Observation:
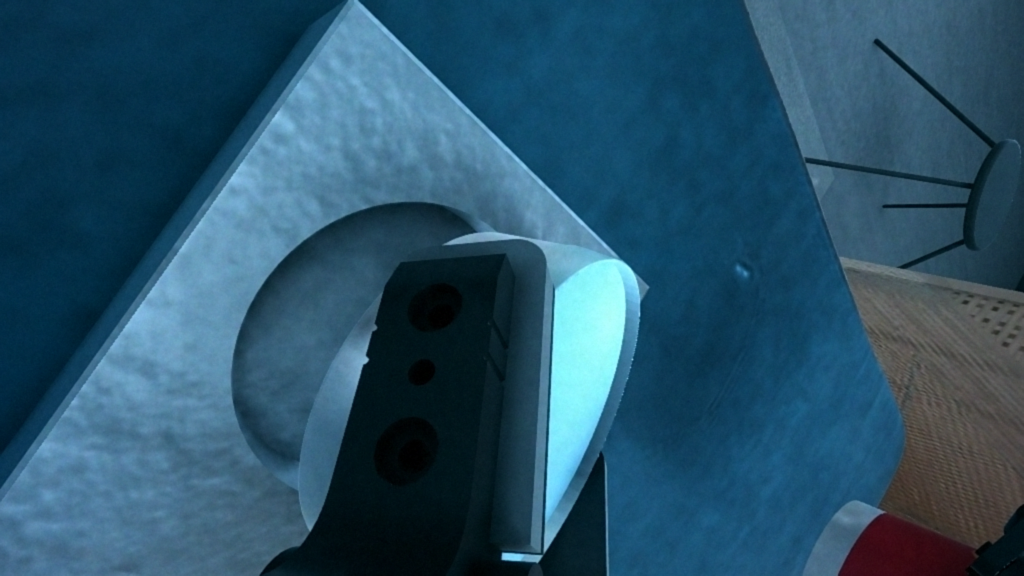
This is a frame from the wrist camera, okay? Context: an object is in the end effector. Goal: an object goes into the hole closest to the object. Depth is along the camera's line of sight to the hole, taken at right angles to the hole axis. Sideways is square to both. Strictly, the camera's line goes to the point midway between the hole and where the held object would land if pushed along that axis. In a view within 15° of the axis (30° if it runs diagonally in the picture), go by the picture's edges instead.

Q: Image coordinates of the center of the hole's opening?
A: (410, 360)

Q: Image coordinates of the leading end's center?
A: (445, 391)

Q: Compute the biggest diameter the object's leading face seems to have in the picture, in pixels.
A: 359

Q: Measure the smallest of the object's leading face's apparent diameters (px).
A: 182

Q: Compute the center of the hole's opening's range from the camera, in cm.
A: 13.2 cm

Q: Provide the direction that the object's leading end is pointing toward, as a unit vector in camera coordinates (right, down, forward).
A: [-0.81, -0.34, 0.48]

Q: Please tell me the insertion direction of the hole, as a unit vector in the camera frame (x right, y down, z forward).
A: [-0.55, -0.25, 0.80]

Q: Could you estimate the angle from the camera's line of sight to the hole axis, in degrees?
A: 32

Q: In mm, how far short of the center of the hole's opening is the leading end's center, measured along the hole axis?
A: 21.7 mm

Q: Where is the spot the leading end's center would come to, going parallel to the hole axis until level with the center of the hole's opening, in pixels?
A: (407, 355)

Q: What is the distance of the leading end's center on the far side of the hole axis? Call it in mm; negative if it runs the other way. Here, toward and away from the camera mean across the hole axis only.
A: -1.5

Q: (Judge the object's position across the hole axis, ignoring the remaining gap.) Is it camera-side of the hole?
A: Yes.

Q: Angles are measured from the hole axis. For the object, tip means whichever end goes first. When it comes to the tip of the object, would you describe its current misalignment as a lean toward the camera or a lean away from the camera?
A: Toward

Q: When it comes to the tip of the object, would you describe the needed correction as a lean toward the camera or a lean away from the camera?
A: Away

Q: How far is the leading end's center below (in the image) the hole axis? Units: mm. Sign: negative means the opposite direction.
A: -0.3
